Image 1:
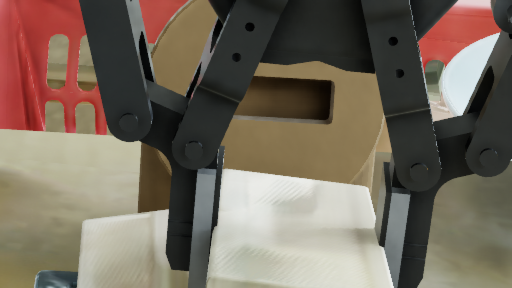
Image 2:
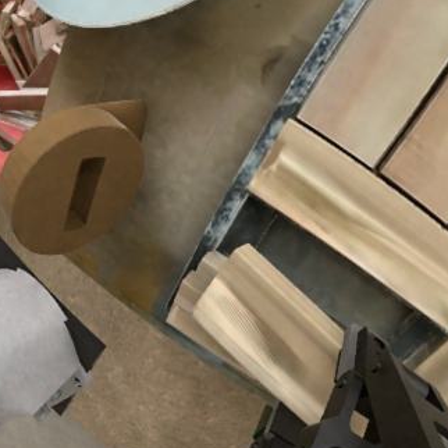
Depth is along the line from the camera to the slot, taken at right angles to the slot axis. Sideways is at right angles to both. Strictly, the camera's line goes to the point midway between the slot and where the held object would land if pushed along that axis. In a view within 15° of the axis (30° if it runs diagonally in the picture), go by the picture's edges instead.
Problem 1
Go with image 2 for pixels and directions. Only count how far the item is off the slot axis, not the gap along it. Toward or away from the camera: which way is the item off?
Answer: Away from the camera
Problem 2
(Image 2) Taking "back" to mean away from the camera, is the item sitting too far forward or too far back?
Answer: too far back
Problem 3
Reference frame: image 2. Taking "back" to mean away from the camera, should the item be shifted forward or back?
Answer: forward
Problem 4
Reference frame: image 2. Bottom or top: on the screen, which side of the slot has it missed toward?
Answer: top
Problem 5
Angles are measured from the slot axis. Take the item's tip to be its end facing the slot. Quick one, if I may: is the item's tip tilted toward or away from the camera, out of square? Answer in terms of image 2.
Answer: Toward
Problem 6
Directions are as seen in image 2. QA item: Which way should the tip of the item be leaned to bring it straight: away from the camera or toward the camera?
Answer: The tip should be leaned 4° away from the camera.
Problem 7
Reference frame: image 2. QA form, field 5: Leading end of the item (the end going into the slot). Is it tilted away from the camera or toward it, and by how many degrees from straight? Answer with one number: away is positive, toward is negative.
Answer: -4°
